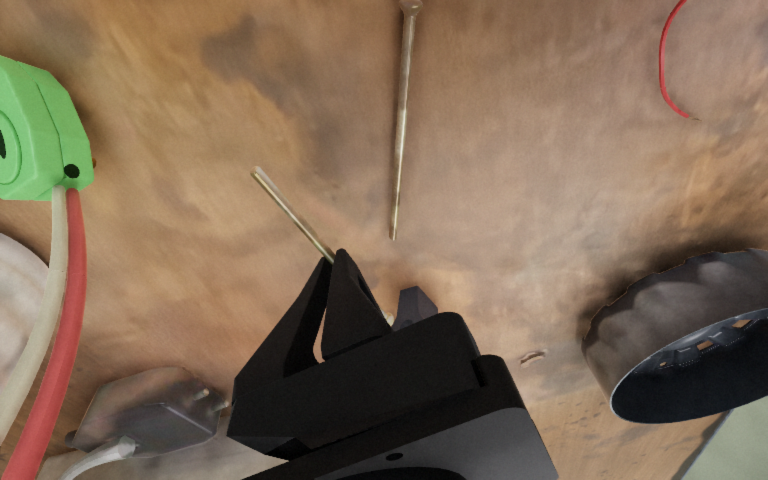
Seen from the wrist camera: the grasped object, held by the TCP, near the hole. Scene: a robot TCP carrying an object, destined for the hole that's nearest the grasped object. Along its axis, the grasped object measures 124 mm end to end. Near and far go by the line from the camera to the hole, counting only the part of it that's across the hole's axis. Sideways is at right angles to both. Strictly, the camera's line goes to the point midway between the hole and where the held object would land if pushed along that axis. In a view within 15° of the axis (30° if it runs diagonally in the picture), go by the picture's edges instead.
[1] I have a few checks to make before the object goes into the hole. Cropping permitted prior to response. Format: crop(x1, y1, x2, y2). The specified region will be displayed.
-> crop(340, 270, 440, 370)
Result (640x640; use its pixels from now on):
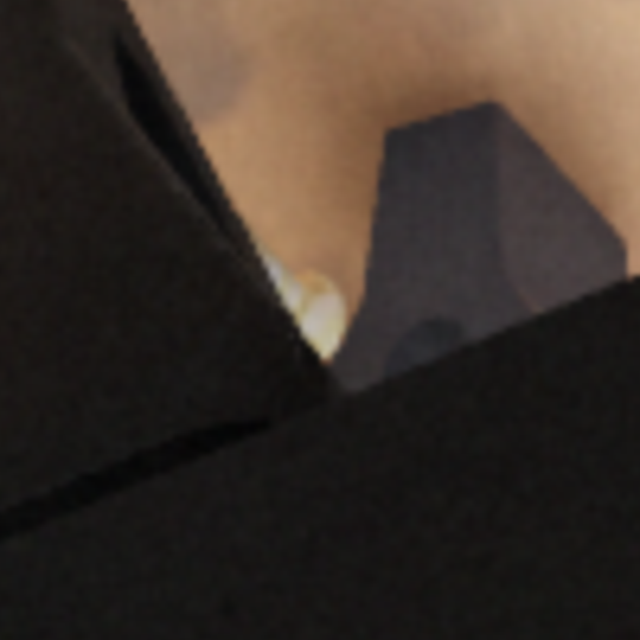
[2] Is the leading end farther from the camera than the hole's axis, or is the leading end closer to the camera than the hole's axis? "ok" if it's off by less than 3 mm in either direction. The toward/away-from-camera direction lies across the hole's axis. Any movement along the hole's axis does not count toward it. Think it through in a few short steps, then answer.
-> Leading end at (305, 326), hole at (425, 367)
Gap along the axis ≈ 10.5 mm
Pushed straight in, it lands at (365, 381)
Its miss has a component of 35.6 px farther from the camera
Scale that way ≈ 8.27 px/mm
Offset = 35.6 / 8.27 = 4.3 mm
So: Farther
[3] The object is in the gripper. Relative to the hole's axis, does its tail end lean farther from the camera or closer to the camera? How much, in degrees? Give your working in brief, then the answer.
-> Leading end at (305, 326)
10 mm back along its center line: (262, 277)
If it were straight, that would be at (245, 271)
The difference has a component of 15.4 px closer to the camera
At about 8.09 px/mm, that's 15.4 / 8.09 = 1.9 mm
Its tail end leans asin(1.9 / 10) = 11° that way, so its leading end points farther from the camera
So: Closer, 11 deg
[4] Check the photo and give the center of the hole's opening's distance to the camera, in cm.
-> 23.7 cm
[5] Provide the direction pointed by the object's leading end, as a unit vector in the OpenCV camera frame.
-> [0.38, 0.57, 0.73]
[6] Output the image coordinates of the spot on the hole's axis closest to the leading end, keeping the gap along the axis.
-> (366, 311)
